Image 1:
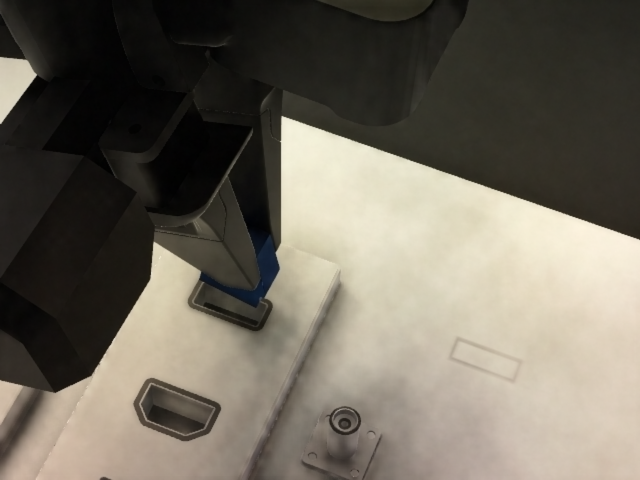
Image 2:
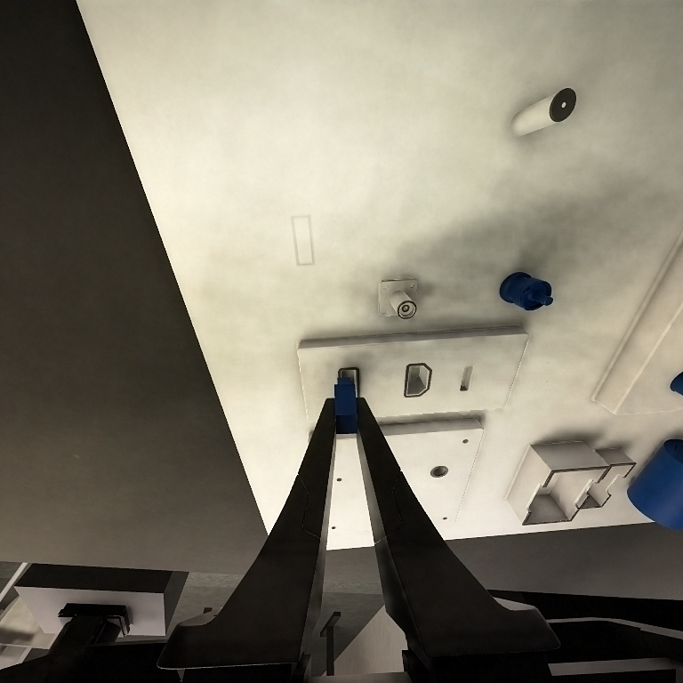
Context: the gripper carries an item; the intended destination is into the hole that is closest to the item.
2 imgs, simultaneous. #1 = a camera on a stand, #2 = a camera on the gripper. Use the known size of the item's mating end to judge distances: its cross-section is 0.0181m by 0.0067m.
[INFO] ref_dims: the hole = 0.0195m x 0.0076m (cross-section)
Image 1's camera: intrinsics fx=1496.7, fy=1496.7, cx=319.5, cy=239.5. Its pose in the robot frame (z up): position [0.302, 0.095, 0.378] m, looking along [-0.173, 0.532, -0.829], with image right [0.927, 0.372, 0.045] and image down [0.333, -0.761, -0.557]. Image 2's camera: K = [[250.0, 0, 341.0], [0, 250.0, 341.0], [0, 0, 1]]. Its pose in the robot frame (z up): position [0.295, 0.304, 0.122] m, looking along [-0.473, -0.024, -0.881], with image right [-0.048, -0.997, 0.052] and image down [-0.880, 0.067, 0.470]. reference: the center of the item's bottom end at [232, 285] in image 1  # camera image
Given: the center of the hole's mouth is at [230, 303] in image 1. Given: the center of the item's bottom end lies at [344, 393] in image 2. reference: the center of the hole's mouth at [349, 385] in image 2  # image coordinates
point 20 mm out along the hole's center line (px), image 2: [352, 412]
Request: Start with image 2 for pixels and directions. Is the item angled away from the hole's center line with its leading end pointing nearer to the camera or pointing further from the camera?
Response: further
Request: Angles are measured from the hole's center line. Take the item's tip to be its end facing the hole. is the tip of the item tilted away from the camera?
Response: yes
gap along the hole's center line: 5.2 mm
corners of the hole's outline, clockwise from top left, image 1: [204, 281], [267, 305], [256, 326], [193, 302]
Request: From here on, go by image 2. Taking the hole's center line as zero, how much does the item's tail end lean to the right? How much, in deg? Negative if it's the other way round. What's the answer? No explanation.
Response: -0.6
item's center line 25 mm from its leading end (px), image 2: [346, 423]
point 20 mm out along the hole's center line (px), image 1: [229, 265]
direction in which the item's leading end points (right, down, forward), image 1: [-0.20, 0.51, 0.84]
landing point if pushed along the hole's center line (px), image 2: [343, 386]
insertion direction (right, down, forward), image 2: [-0.05, -0.47, 0.88]
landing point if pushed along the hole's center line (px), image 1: [232, 294]
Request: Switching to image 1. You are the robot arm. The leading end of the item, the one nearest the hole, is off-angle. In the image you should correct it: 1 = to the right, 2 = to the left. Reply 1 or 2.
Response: 1
